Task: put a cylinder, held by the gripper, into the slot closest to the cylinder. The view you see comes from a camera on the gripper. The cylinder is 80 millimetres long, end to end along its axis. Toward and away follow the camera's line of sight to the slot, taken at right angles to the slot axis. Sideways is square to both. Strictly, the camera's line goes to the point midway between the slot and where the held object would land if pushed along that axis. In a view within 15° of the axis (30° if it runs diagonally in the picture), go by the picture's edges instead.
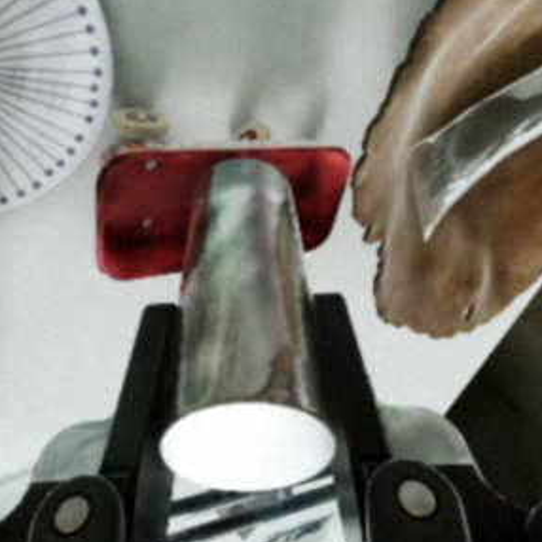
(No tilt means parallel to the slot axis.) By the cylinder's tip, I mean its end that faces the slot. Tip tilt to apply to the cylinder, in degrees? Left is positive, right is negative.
+22.0°

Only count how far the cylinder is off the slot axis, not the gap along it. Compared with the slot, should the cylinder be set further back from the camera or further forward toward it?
Further back

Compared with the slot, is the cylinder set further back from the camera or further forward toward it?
Further forward
